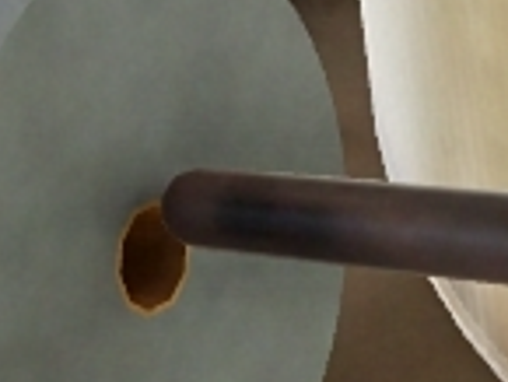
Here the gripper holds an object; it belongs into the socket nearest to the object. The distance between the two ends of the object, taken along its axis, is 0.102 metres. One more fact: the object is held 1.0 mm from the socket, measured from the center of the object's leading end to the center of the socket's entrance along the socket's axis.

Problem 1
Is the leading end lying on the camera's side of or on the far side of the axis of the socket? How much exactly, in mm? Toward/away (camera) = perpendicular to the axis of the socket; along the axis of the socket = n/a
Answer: 0 mm
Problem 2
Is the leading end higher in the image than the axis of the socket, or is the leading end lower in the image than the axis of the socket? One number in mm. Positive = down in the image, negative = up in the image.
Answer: -3
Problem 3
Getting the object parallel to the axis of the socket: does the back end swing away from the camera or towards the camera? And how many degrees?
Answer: away, 1 degree
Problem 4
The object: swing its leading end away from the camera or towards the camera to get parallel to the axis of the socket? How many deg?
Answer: towards, 1 degree
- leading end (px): (168, 205)
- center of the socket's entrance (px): (153, 258)
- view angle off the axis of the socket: 53 degrees
